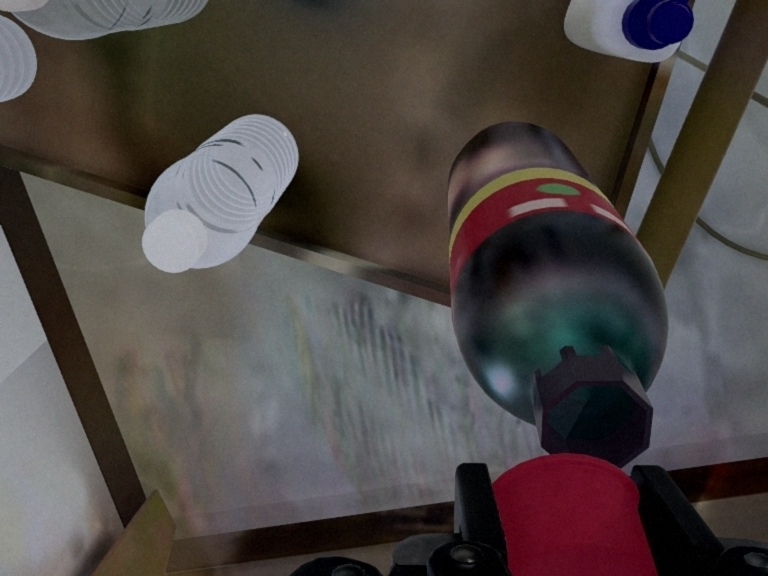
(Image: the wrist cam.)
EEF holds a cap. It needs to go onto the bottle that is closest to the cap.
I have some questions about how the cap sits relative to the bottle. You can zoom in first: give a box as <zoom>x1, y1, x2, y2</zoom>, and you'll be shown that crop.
<zoom>340, 186, 730, 576</zoom>
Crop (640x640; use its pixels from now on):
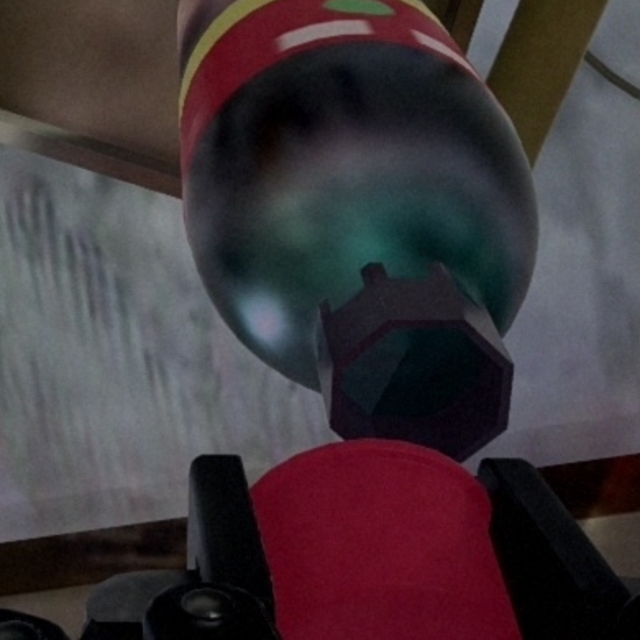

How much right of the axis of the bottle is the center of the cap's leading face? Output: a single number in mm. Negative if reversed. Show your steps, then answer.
Leading end at (360, 534), bottle at (419, 397)
Gap along the axis ≈ 19.5 mm
Pushed straight on, it lands at (338, 445)
Its miss has a component of 91.4 px left
Scale that way ≈ 7.35 px/mm
Offset = 91.4 / 7.35 = 12.4 mm
So: -12.4

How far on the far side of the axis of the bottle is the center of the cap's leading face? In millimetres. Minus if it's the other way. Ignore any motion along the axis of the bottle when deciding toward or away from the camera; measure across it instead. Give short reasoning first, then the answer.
Leading end at (360, 534), bottle at (419, 397)
Gap along the axis ≈ 19.5 mm
Pushed straight on, it lands at (338, 445)
Its miss has a component of 26.1 px farther from the camera
Scale that way ≈ 6.18 px/mm
Offset = 26.1 / 6.18 = 4.2 mm
So: +4.2

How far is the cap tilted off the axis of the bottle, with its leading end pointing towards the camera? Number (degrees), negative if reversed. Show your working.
If it were straight, the cap would be seen about 39° from end-on
It's seen about 48° from end-on
Its back end leans 48 - 39 = 9° farther from the camera, so its leading end points closer to the camera
So: +9

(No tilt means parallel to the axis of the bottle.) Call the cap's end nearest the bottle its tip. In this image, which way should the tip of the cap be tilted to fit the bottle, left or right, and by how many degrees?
Left, 2 degrees

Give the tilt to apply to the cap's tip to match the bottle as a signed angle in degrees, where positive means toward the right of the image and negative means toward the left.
-2°

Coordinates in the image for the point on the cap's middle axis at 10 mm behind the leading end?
(373, 598)

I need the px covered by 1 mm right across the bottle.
7.5

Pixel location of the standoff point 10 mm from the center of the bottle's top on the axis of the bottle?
(435, 439)

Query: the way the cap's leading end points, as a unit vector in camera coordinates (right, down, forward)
[0.04, -0.51, 0.86]

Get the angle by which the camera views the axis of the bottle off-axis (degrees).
34

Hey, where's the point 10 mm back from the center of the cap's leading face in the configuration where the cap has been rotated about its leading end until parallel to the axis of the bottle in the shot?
(373, 588)
